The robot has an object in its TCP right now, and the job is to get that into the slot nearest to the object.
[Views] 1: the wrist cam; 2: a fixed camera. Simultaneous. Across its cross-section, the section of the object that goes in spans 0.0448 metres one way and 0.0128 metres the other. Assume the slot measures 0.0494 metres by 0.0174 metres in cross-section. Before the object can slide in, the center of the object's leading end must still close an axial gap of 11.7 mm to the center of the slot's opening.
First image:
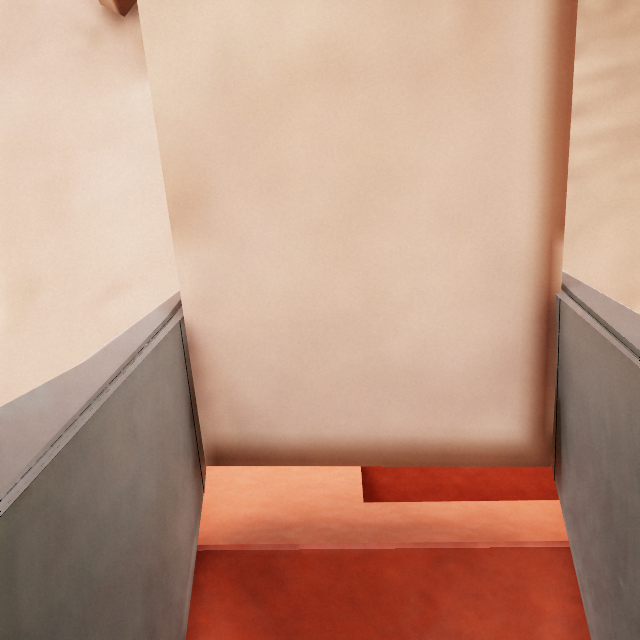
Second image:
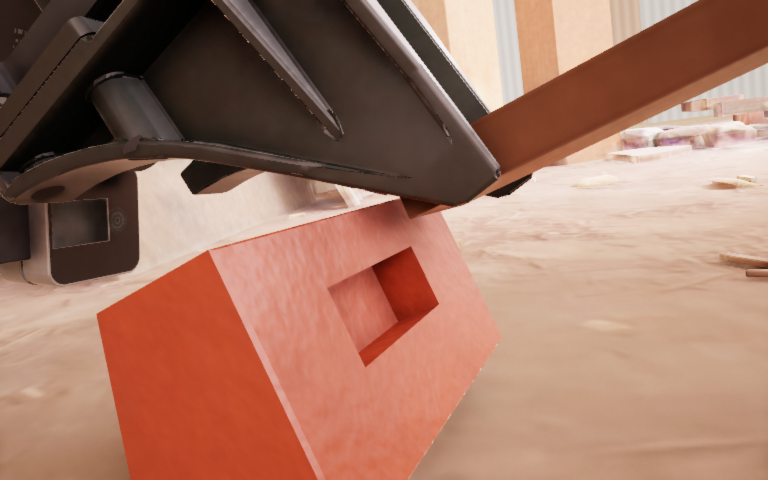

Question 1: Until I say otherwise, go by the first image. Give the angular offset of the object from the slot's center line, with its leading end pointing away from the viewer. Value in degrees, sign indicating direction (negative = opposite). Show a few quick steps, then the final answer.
If it were straight, the object would be seen about 71° from end-on
It's seen about 72° from end-on
Its rear end leans 72 - 71 = 1° away from the viewer, so its leading end points toward the viewer
Answer: -1
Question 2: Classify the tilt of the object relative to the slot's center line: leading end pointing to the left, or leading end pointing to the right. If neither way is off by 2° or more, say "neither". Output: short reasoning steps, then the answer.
Leading end at x=375, y=454
50 mm back along its center line: x=360, y=69
If it were straight, that would be at x=368, y=67
The difference has a component of 8.8 px to the left
At about 7.98 px/mm, that's 8.8 / 7.98 = 1.1 mm
Its rear end leans asin(1.1 / 50) = 1° that way, so its leading end points to the right
Answer: neither
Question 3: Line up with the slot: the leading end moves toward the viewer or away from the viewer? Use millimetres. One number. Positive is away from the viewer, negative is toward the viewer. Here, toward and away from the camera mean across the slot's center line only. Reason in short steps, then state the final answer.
The first image: leading end at x=375, y=454, slot at x=511, y=479
The second image: leading end at x=427, y=190, slot at x=391, y=297
Let g be the gap along the axis, d the offset away from the first image's camera, and s the offset to the right in the first image
s ≈ -19.9 mm
In the first image it looks 2.0 mm out along the axis: 0.93 g + 0.36 d + 0.03 s = 2.0
In the second image it looks -21.6 mm across the axis (down is positive): 1.0 d - 0.08 s = -21.6
Solving: g = 11.8 mm, d = -23.2 mm
Answer: 23.2
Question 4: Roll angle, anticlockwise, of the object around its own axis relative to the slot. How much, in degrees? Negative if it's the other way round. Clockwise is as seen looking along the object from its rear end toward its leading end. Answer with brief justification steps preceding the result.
Across its leading end, its midline runs from x=217, y=457 to x=538, y=450
Matched to the slot, that would run from x=215, y=459 to x=537, y=448
So it's rolled about 2° clockwise
Answer: -2
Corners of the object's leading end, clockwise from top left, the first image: x=226, y=443, x=527, y=436, x=551, y=466, x=206, y=473
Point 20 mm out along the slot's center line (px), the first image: x=513, y=360
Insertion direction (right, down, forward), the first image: [0.03, 0.99, 0.14]
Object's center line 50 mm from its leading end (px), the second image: x=615, y=97
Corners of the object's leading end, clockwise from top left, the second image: x=386, y=168, x=441, y=167, x=459, y=206, x=409, y=219
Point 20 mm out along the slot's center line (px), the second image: x=466, y=263
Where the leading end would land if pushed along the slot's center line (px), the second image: x=390, y=209
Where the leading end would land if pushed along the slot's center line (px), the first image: x=376, y=536
